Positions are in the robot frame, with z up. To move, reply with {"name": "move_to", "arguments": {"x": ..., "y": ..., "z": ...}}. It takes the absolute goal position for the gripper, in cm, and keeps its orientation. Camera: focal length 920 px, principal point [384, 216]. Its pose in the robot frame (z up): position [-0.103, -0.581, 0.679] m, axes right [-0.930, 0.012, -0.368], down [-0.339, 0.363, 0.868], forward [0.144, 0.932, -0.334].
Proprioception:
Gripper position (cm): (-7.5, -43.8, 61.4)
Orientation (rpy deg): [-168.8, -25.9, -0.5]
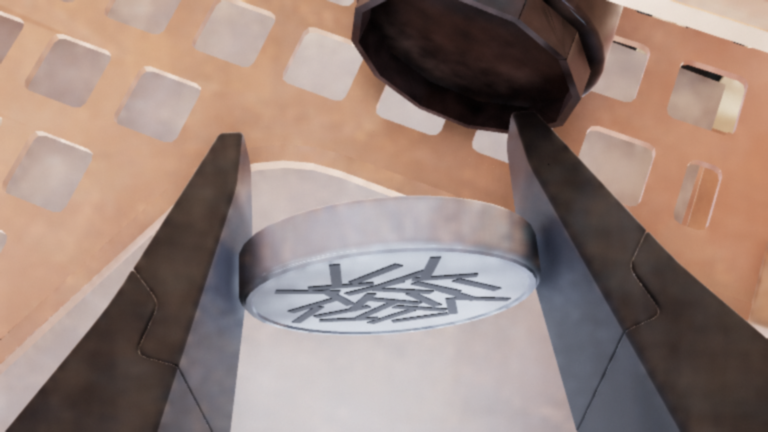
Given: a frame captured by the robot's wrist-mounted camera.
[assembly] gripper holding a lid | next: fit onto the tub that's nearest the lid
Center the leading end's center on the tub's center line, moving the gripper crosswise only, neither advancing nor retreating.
{"name": "move_to", "arguments": {"x": -7.5, "y": -44.0, "z": 61.4}}
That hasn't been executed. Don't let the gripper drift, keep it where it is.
{"name": "move_to", "arguments": {"x": -7.5, "y": -43.8, "z": 61.4}}
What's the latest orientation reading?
[-168.8, -25.9, -0.5]
